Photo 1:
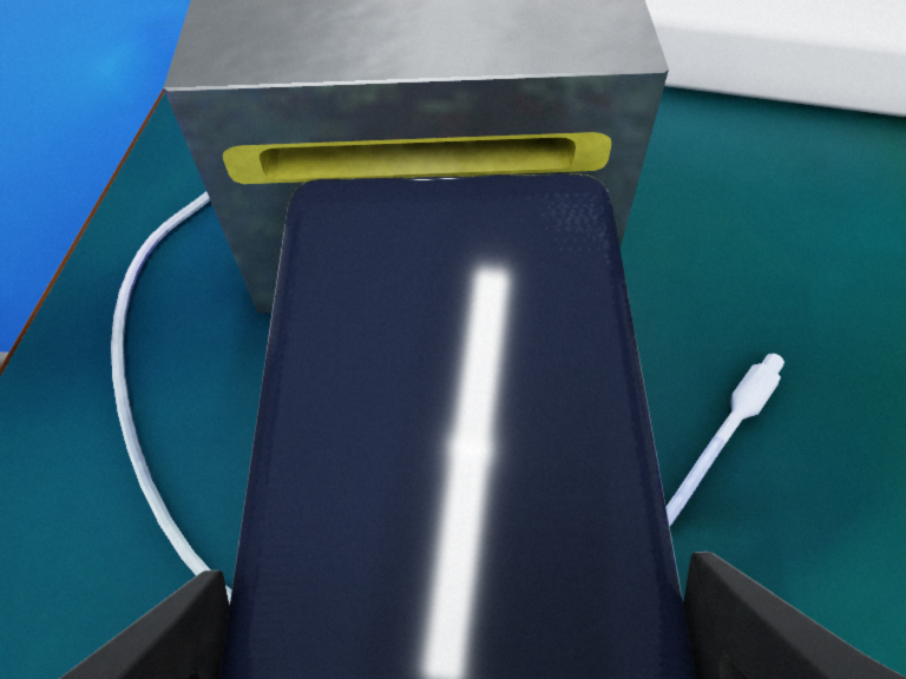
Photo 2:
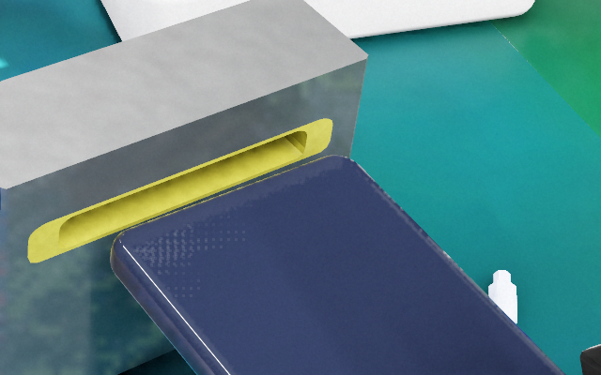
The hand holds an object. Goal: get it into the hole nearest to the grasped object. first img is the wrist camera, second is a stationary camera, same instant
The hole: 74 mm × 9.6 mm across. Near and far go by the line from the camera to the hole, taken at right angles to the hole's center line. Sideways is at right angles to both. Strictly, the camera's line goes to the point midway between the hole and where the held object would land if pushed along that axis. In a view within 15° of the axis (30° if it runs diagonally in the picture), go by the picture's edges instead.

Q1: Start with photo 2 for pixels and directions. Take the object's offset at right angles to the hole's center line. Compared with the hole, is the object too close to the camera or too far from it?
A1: Too far
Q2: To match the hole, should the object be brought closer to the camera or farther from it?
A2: Closer
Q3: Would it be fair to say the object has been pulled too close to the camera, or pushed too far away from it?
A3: pushed
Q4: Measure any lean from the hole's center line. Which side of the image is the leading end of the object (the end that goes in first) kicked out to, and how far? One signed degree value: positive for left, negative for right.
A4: -3°
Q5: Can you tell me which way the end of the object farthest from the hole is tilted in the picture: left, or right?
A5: Left
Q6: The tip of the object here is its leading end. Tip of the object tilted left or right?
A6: Right
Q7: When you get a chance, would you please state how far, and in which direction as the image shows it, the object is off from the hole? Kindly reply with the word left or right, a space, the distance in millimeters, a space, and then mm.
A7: right 4.4 mm
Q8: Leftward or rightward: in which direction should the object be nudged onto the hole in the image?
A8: Leftward
